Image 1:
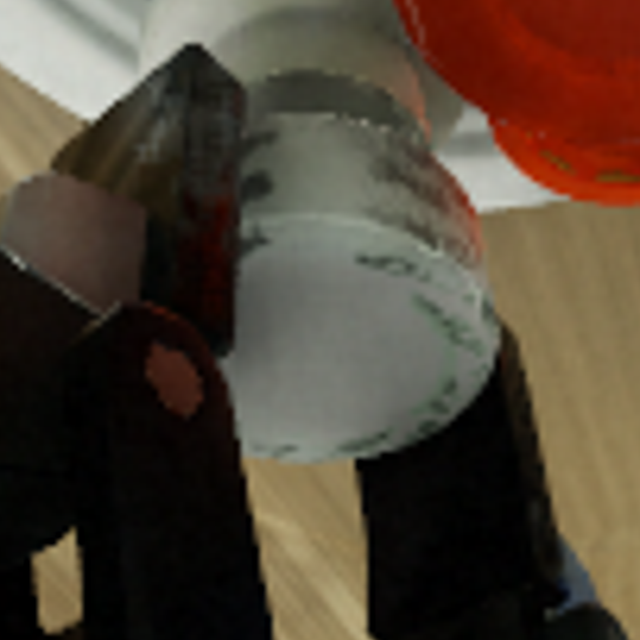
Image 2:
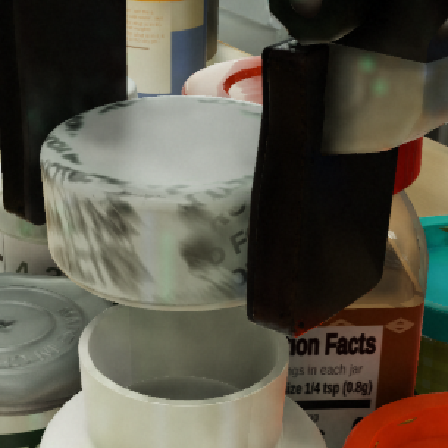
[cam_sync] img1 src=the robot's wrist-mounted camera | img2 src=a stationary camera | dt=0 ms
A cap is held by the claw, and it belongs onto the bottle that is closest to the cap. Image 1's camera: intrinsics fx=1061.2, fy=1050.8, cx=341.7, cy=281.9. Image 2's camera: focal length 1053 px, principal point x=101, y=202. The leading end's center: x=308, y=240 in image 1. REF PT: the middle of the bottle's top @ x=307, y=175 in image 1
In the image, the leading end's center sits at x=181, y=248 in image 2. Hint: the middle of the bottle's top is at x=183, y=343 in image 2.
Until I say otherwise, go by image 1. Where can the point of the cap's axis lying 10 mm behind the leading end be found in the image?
x=307, y=306
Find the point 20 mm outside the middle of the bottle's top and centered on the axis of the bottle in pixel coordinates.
x=308, y=293
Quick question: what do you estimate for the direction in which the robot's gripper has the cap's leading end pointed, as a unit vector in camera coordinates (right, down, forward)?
[-0.01, -0.74, 0.68]
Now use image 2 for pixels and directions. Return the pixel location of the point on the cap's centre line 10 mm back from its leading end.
x=180, y=185
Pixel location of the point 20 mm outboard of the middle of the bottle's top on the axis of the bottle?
x=183, y=221
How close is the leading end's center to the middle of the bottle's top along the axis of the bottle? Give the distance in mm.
14.4 mm
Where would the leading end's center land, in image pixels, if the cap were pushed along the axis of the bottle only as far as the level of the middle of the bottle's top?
x=181, y=333
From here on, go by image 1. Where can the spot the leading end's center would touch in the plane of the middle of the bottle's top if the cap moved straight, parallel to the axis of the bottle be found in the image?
x=307, y=158
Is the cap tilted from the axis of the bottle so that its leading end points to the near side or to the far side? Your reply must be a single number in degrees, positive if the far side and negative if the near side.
-1
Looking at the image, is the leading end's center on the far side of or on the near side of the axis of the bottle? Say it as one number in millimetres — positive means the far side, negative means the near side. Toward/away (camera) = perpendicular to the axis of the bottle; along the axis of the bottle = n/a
-2.8
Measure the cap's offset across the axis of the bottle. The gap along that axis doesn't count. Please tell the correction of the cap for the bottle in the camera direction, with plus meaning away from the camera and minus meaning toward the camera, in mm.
+2.8 mm
